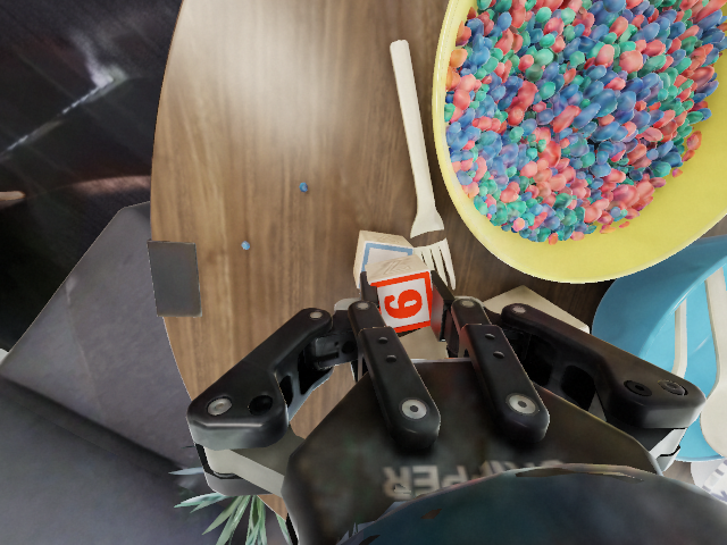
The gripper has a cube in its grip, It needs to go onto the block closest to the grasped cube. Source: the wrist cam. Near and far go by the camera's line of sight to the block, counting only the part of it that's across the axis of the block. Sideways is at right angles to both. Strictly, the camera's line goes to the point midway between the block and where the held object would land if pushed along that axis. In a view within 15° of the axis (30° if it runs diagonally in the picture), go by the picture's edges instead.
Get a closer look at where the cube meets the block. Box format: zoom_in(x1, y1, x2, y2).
zoom_in(330, 210, 470, 350)
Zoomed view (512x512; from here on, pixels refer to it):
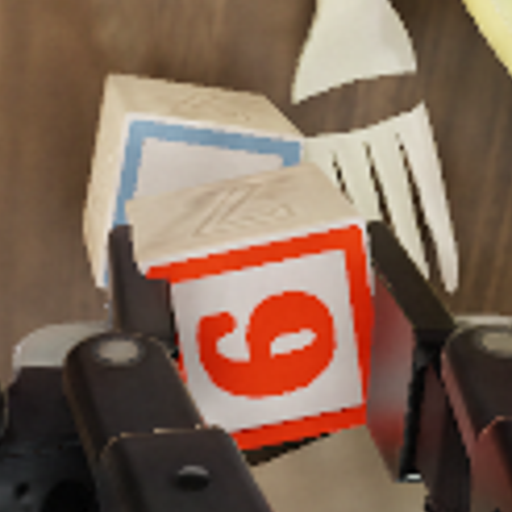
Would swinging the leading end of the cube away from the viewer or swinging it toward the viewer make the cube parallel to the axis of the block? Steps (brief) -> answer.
If it were straight, the cube would be seen about 25° from end-on
It's seen about 22° from end-on
Its rear end leans 25 - 22 = 3° toward the viewer, so its leading end points away from the viewer
Answer: Toward
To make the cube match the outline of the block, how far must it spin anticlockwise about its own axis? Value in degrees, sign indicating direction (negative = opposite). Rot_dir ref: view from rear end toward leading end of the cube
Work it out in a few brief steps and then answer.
Across its leading end, its midline runs from x=140, y=289 to x=329, y=250
Matched to the block, that would run from x=139, y=257 to x=328, y=282
So it's rolled about 20° anticlockwise
Answer: -20
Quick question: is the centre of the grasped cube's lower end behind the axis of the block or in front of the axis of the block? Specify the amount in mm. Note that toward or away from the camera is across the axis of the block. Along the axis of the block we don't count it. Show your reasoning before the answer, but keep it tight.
Leading end at x=234, y=270, block at x=201, y=216
Gap along the axis ≈ 7.7 mm
Pushed straight on, it lands at x=224, y=252
Its miss has a component of 42.8 px away from the viewer
Scale that way ≈ 5.68 px/mm
Offset = 42.8 / 5.68 = 7.5 mm
Answer: 7.5 mm behind
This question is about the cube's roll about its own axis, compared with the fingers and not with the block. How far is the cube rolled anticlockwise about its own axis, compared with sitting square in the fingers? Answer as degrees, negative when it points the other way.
11
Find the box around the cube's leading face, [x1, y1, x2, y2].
[121, 159, 342, 375]
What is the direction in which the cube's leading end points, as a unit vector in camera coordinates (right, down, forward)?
[-0.06, -0.30, 0.95]
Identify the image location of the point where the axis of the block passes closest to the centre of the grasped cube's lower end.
x=211, y=232
